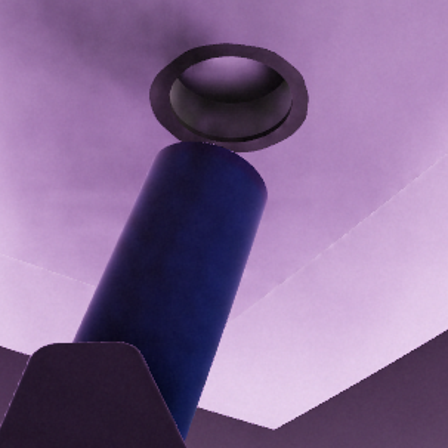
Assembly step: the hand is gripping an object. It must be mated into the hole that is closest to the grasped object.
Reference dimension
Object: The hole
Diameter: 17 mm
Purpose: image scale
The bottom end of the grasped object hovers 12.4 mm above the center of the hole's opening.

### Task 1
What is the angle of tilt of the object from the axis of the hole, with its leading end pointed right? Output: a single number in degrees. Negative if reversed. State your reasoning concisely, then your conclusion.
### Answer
Leading end at [209, 182]
20 mm back along its center line: [162, 303]
If it were straight, that would be at [204, 312]
The difference has a component of 42.3 px left
At about 8.34 px/mm, that's 42.3 / 8.34 = 5.1 mm
Its tail end leans asin(5.1 / 20) = 15° that way, so its leading end points right
Final answer: 15

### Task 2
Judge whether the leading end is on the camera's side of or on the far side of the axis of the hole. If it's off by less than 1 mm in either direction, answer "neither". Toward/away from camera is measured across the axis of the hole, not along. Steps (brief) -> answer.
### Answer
Leading end at [209, 182], hole at [231, 101]
Gap along the axis ≈ 12.4 mm
Pushed straight in, it lands at [211, 113]
Its miss has a component of 12.6 px away from the camera
Scale that way ≈ 4.94 px/mm
Offset = 12.6 / 4.94 = 2.6 mm
Final answer: Far side

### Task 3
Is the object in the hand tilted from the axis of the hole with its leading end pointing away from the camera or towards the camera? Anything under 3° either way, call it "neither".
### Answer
neither
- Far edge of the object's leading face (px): [208, 219]
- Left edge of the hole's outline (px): [168, 100]
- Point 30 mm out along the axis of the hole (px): [227, 284]
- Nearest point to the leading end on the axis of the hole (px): [230, 170]
